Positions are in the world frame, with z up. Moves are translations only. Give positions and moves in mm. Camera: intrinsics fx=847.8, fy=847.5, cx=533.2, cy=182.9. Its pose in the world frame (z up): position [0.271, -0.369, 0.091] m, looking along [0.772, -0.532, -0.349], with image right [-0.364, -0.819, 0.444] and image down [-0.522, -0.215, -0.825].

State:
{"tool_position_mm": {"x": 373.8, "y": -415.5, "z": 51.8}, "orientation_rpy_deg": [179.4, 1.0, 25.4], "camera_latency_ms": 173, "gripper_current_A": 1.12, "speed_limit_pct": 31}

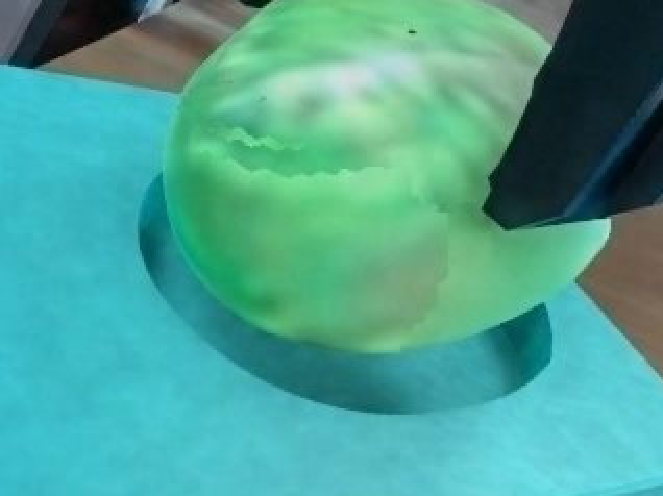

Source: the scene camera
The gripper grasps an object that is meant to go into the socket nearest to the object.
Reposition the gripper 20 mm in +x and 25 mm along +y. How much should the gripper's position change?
{"x": 20.0, "y": 25.0, "z": 0.0}

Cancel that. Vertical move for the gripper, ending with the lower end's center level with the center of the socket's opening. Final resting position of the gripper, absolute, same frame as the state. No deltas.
{"x": 373.8, "y": -415.5, "z": 37.5}
